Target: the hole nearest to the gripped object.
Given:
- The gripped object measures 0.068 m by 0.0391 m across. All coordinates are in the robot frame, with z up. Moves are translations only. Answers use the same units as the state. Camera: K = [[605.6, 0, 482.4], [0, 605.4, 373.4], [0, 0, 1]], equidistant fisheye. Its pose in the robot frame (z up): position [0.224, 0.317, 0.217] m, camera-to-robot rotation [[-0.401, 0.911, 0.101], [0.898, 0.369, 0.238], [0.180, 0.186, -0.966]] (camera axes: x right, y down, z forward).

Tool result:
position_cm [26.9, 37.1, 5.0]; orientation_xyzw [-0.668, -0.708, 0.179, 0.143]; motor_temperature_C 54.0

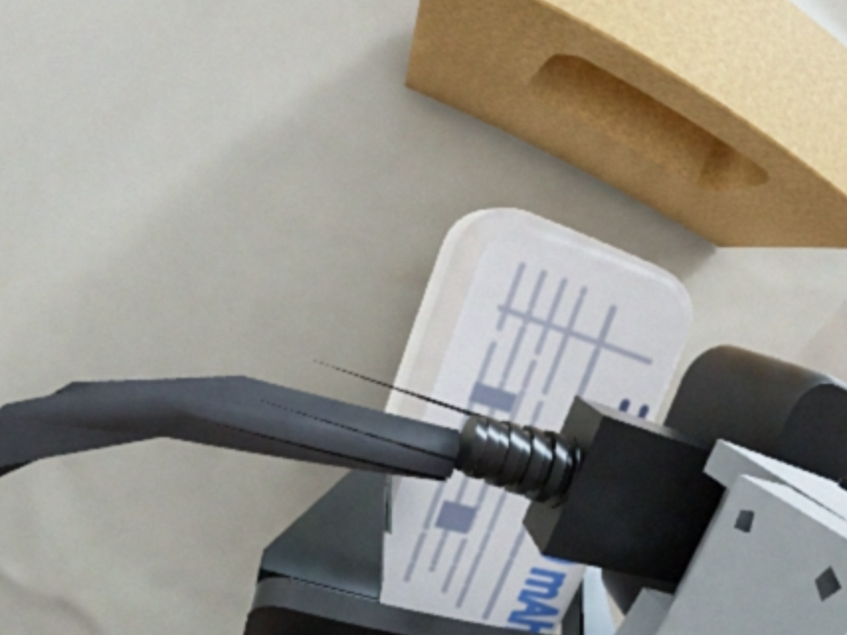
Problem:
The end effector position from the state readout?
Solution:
[26.9, 37.1, 5.0]
